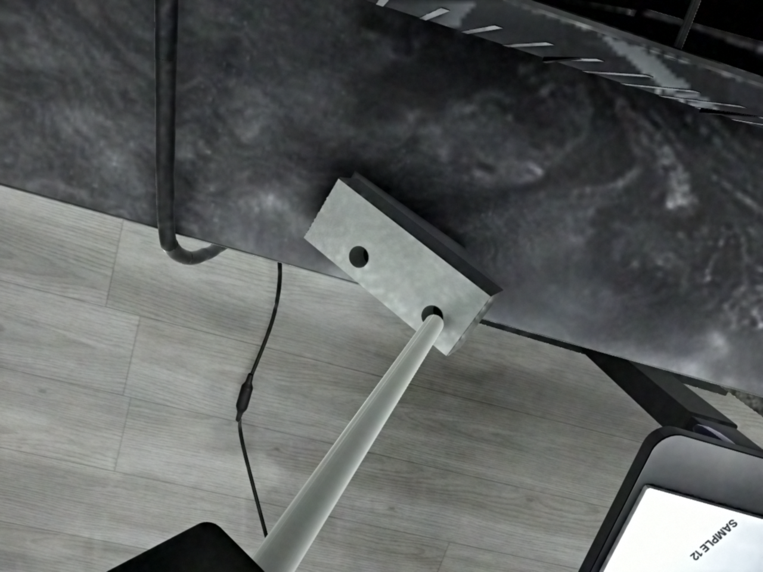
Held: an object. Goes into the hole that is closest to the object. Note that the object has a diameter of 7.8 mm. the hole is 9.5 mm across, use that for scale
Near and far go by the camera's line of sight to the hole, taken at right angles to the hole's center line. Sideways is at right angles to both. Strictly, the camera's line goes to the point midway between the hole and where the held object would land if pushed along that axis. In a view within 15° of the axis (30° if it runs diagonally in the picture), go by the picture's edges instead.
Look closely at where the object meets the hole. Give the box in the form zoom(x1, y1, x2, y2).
zoom(390, 260, 490, 360)
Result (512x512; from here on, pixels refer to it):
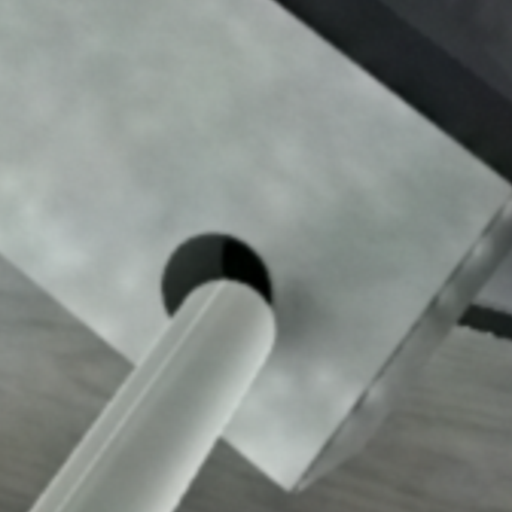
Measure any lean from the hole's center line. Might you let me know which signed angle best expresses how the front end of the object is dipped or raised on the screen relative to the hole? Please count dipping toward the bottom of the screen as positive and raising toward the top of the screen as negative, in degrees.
-10°
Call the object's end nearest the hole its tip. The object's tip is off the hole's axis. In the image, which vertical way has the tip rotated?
Up
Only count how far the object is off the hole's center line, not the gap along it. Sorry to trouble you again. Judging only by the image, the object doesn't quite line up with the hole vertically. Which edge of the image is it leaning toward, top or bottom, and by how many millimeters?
Bottom, 3.0 mm
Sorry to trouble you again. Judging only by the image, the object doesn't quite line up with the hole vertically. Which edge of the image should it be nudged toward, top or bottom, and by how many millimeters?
Top, 3.0 mm
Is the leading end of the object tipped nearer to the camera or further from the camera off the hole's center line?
further
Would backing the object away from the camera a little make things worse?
No
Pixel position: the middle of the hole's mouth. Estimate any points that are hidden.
(216, 291)
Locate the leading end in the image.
(226, 327)
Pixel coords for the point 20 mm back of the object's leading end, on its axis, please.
(174, 404)
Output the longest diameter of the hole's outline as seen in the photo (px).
118
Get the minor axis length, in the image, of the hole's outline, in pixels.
108
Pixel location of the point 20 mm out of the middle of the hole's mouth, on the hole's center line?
(122, 334)
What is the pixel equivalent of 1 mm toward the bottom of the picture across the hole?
12.4
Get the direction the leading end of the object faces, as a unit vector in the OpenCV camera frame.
[0.27, -0.23, 0.94]
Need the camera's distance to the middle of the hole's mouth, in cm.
25.5 cm
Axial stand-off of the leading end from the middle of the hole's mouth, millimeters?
4.7 mm
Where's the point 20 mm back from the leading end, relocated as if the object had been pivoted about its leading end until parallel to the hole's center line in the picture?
(131, 374)
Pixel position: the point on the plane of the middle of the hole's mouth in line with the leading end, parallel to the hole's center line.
(247, 317)
